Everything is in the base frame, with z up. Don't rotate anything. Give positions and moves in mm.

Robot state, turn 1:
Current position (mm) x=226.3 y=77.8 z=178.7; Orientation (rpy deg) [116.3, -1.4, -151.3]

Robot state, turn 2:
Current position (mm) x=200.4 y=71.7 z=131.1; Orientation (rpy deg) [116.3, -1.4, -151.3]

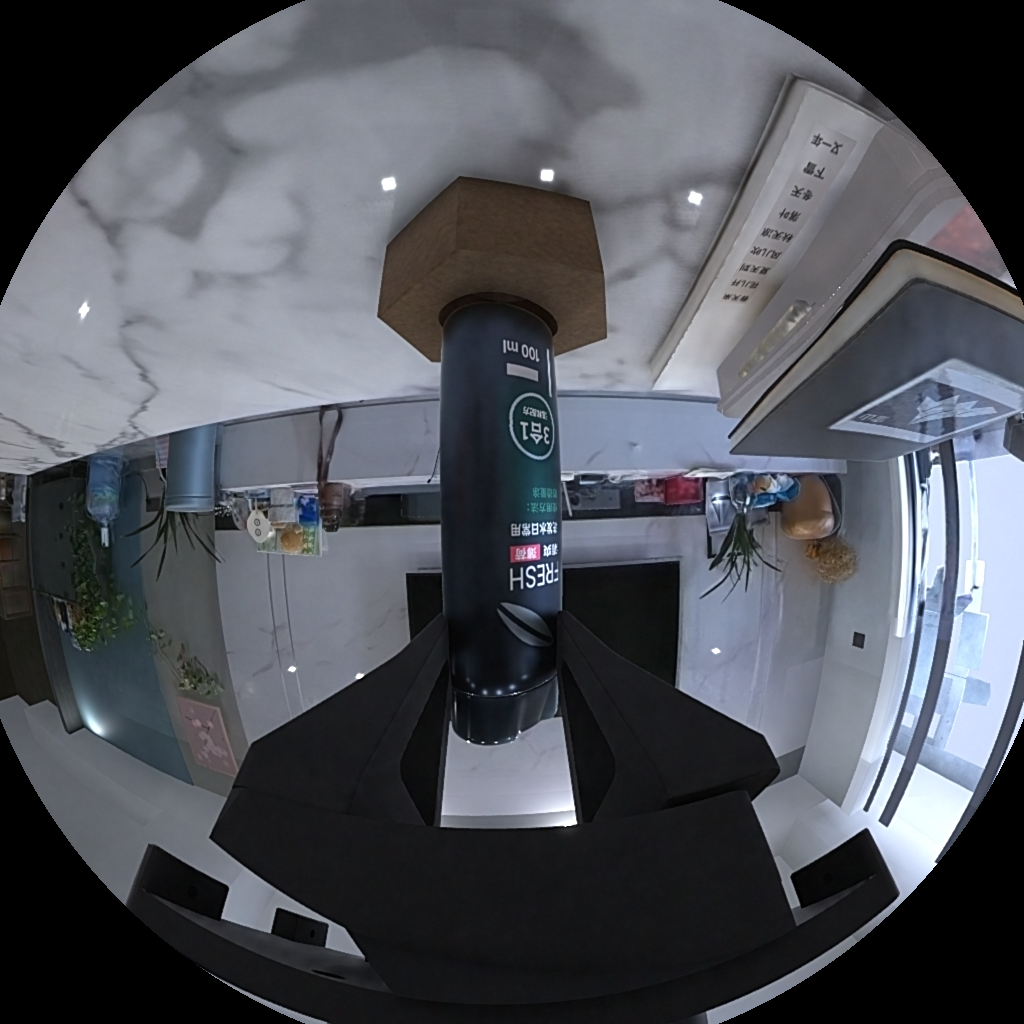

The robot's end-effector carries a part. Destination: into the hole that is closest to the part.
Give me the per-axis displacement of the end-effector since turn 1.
x=-25.9 y=-6.1 z=-47.6
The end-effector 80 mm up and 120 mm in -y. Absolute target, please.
x=200.4 y=-48.3 z=211.1
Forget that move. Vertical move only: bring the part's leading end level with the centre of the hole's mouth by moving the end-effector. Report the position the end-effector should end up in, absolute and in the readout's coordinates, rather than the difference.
x=200.4 y=71.7 z=129.2
